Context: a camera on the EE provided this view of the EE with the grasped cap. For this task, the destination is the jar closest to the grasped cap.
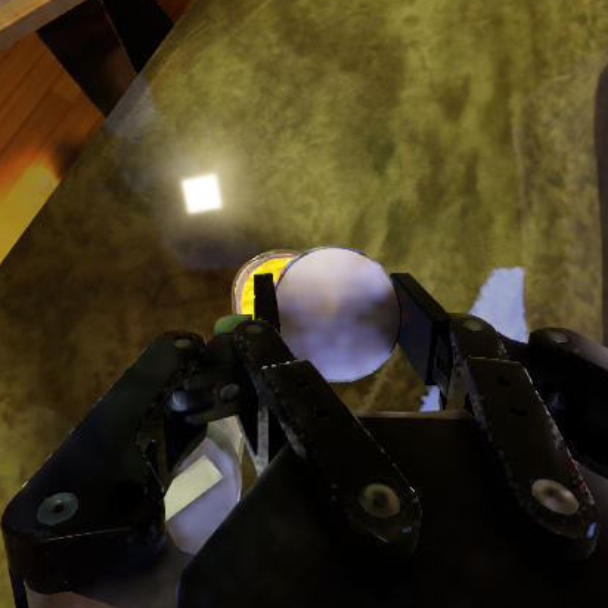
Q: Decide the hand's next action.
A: Tilt the grasped cap's rear end 3° right, pivoting on its leading end. Move the grasped cap 14.9 mm left and 2.0 mm up in the image. Then push it straight on.
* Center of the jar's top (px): [288, 304]
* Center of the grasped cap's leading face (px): [329, 309]
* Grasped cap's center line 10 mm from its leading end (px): [333, 310]
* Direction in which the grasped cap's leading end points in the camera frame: [0.05, 0.18, 0.98]
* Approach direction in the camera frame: [0.00, 0.18, 0.98]
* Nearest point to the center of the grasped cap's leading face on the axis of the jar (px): [288, 304]
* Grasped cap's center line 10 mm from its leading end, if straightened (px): [335, 310]
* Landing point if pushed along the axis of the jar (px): [328, 309]
